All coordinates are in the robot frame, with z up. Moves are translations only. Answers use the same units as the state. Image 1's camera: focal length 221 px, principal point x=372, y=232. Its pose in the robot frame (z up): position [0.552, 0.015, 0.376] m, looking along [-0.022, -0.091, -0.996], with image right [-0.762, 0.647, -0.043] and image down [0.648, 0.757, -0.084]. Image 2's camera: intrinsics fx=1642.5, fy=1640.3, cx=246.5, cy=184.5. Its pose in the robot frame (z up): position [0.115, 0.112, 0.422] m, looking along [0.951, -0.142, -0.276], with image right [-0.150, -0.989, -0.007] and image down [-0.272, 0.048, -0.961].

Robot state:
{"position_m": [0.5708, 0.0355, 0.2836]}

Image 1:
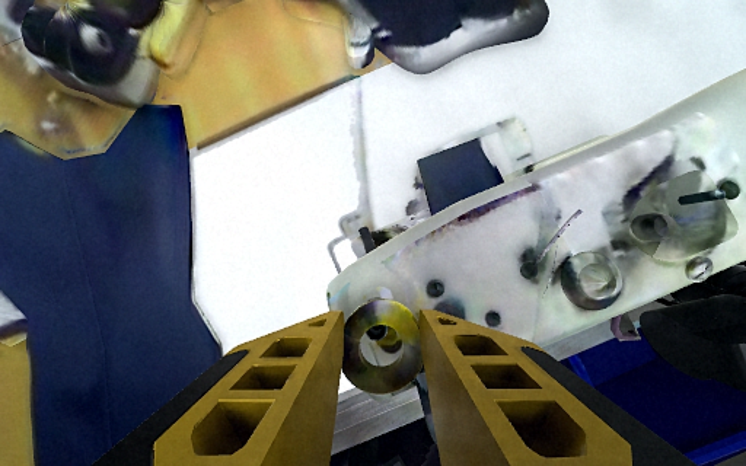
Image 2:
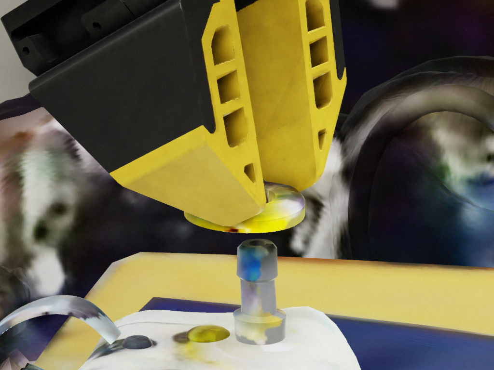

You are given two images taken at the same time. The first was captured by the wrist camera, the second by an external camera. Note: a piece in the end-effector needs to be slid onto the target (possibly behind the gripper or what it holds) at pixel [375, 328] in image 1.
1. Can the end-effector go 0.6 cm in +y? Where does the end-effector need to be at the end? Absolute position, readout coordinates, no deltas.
[0.5708, 0.0415, 0.2836]
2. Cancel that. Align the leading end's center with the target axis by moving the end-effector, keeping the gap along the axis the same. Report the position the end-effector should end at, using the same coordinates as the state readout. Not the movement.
[0.5708, 0.0321, 0.2836]
